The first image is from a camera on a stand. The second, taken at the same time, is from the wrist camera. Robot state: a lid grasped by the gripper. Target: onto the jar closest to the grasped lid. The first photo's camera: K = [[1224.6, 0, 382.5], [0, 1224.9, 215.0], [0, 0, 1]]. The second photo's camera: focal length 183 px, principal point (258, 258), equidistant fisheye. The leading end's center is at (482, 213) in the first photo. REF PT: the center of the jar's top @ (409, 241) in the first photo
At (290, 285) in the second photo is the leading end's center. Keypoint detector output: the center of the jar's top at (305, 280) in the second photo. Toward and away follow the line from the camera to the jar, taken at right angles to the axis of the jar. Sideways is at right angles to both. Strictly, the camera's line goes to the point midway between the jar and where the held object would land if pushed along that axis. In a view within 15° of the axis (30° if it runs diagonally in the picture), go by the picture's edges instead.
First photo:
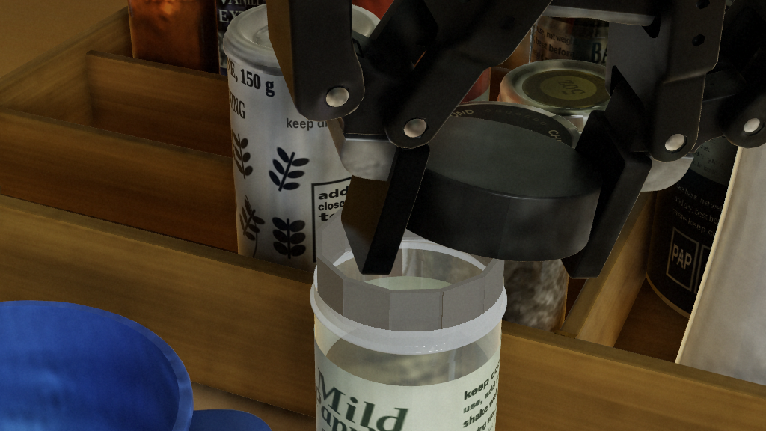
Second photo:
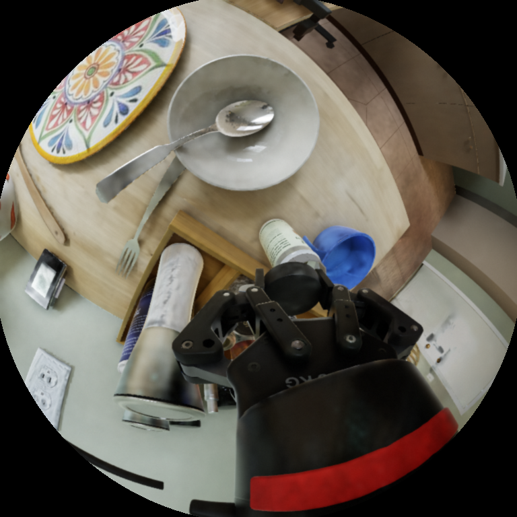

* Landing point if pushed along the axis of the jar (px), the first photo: (481, 233)
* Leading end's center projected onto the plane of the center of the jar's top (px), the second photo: (288, 281)

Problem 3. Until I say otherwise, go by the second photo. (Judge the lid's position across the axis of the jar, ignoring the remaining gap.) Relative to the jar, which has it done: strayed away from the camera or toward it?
toward
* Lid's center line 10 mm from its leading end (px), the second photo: (291, 293)
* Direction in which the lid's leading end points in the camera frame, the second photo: [-0.01, -0.58, 0.82]
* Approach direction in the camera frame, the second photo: [-0.20, -0.51, 0.84]
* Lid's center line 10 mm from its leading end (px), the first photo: (491, 174)

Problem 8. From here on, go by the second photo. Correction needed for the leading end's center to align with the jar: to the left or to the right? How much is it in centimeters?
1.43 cm right

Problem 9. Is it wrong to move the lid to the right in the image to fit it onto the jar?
No
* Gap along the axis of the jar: 0.54 cm
